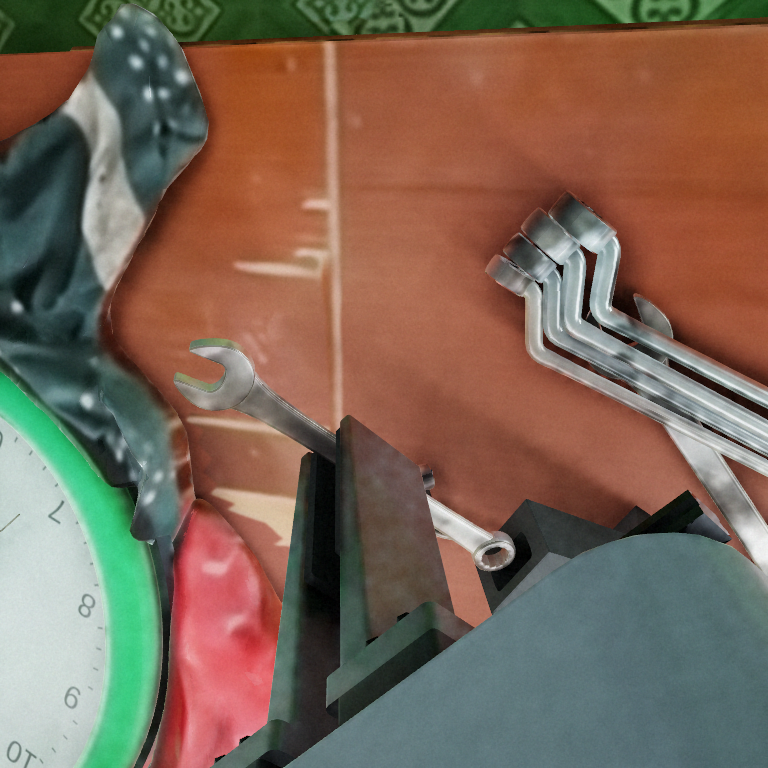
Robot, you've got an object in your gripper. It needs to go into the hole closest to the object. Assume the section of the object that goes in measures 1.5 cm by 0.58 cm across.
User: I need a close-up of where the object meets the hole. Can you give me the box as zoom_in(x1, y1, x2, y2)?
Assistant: zoom_in(380, 470, 560, 650)
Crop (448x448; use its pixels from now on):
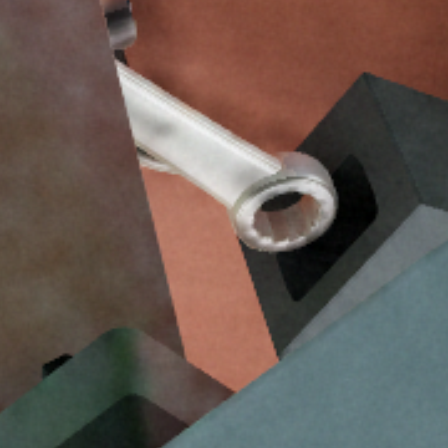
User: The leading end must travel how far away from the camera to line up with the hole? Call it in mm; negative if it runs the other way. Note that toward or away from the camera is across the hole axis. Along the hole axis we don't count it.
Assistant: 0
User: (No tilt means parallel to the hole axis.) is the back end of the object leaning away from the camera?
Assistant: no
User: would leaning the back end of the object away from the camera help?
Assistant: yes
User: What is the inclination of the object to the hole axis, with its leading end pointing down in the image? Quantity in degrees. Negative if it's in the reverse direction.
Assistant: 11
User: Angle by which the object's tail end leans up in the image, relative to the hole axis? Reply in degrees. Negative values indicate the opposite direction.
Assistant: 11
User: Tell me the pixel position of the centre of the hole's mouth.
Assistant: (324, 228)
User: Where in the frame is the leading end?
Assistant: (316, 224)
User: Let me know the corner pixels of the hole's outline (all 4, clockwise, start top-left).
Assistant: (355, 148), (382, 212), (293, 307), (270, 242)
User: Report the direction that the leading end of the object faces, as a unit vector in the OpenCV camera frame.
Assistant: [0.72, 0.52, 0.46]
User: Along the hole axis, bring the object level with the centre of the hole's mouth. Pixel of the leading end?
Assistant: (324, 226)
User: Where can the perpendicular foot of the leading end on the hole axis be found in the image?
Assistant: (316, 225)
